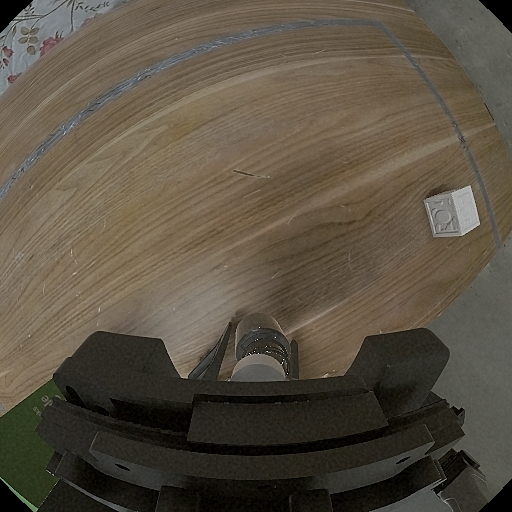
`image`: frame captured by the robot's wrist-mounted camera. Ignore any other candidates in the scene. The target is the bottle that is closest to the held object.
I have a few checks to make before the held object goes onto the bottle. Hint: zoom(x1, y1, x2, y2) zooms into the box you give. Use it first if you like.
zoom(210, 330, 320, 440)
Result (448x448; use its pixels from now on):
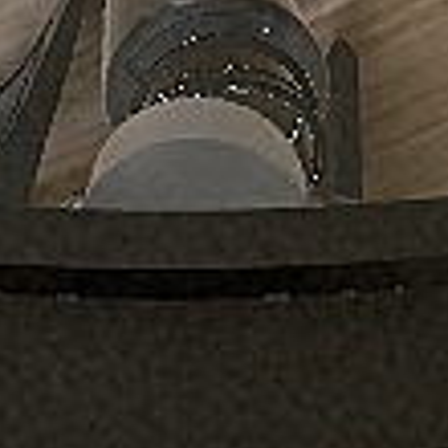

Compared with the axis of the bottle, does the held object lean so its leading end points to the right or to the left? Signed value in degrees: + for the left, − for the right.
-5

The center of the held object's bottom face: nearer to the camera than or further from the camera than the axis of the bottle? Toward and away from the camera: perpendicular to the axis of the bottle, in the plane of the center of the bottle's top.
Further

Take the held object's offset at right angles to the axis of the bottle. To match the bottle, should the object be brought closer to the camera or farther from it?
Closer

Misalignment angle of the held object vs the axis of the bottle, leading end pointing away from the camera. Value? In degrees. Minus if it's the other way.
7

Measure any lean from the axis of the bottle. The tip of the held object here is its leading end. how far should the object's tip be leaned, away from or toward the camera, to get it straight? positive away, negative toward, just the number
-7°

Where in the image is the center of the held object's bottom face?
x=198, y=193

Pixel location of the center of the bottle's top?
x=235, y=164

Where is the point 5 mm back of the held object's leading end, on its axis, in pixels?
x=197, y=205

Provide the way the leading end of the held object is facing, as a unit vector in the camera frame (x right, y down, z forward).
[0.04, 0.07, 1.00]

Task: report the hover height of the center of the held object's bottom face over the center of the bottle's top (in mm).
3.7 mm

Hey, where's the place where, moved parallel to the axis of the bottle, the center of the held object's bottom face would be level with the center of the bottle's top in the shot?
x=196, y=183

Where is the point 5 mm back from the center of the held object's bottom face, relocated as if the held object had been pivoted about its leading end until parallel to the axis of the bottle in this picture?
x=200, y=208
